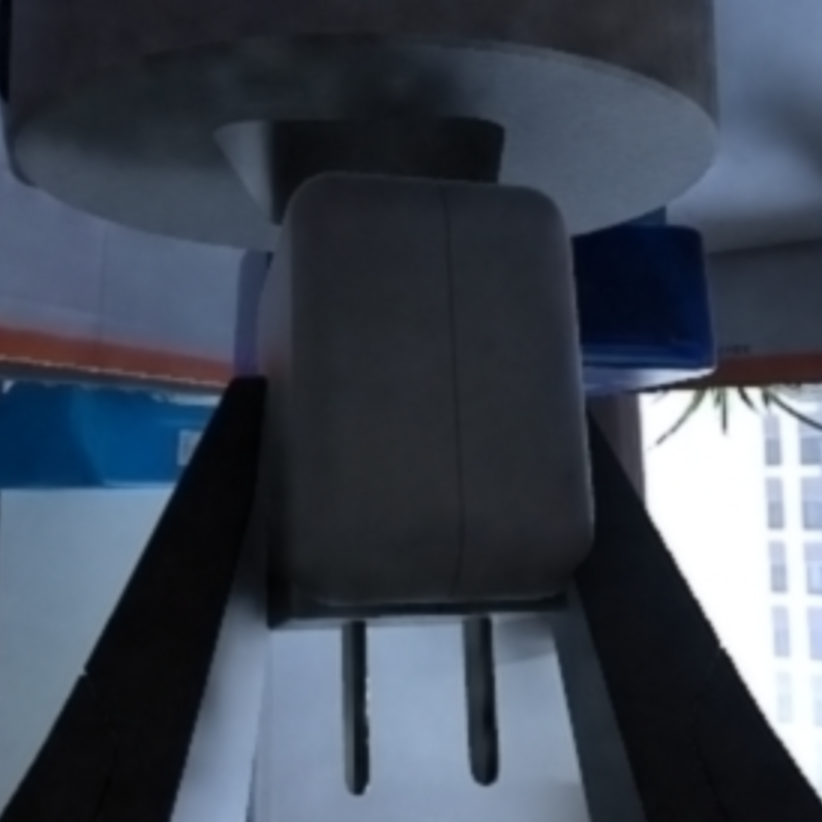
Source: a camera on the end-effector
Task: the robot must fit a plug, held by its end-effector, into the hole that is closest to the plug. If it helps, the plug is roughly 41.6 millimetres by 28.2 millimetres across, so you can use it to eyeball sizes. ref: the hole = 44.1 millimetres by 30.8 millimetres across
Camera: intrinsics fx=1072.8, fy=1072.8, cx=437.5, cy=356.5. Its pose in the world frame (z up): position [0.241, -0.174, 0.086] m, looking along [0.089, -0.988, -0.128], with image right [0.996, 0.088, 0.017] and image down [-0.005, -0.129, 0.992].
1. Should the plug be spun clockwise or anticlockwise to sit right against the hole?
anticlockwise

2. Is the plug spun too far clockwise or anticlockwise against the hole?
clockwise

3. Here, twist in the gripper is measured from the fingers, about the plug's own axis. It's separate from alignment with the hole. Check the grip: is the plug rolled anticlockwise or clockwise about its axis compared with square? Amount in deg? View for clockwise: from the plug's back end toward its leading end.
clockwise, 15°

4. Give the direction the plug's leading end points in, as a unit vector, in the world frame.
[-0.01, -0.15, -0.99]

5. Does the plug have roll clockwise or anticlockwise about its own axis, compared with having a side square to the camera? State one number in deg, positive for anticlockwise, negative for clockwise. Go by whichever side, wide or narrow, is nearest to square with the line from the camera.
-13

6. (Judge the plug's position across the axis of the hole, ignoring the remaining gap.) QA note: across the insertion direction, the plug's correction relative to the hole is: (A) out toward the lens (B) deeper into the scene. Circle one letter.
B

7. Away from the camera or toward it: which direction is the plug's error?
Toward the camera.

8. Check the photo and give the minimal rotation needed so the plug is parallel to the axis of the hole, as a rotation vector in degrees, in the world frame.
[9, -1, 0]

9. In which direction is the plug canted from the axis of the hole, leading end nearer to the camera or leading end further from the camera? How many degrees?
further, 9°

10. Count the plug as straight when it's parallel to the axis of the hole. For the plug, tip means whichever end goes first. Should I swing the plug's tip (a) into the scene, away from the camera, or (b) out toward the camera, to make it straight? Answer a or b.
b

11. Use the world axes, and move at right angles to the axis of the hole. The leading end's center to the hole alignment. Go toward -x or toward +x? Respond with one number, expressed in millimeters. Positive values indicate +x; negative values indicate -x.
-2.4

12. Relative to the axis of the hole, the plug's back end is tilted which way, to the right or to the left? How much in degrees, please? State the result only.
right, 1°

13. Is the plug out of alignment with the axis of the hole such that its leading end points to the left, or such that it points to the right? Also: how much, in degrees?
left, 1°

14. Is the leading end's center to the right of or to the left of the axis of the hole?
right

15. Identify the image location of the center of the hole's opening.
(371, 182)

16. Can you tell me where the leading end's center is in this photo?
(395, 235)

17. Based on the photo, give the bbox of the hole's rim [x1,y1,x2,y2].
[203, 116, 507, 229]

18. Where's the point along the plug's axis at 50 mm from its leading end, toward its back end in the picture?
(411, 695)

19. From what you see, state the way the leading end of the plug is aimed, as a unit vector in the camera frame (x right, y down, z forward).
[-0.04, -0.96, 0.28]

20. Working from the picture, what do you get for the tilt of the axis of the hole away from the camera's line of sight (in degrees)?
73°

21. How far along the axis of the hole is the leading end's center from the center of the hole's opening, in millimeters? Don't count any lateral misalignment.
8.4 mm

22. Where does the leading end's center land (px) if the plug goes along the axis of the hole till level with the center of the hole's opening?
(394, 164)
